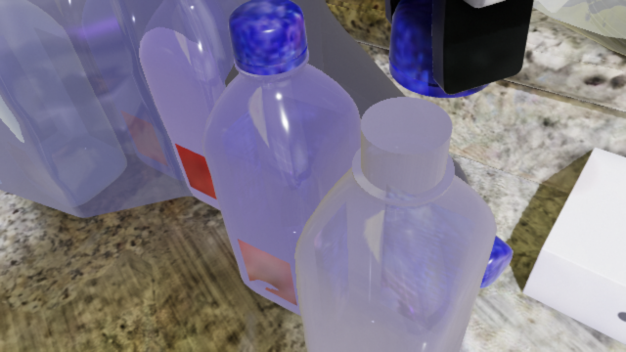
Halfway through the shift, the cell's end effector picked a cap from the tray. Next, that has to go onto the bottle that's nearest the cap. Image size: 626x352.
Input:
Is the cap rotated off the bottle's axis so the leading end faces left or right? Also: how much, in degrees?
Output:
Left, 0.6°

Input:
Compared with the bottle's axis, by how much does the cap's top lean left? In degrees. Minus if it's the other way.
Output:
-0.6

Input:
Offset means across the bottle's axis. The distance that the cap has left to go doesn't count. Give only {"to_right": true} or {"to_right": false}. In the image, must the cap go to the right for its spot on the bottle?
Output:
{"to_right": false}

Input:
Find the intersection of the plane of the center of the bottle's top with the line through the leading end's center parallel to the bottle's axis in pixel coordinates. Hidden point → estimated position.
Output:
[437, 90]

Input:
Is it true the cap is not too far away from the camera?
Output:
No

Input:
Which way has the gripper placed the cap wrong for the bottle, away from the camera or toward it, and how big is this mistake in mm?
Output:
Away from the camera, 17.7 mm.

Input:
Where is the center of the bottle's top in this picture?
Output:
[405, 123]

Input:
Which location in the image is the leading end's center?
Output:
[440, 67]

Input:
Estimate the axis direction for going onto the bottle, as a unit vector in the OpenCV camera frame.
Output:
[0.07, 0.71, 0.70]

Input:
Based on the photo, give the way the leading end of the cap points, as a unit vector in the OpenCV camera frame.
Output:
[0.06, 0.70, 0.71]
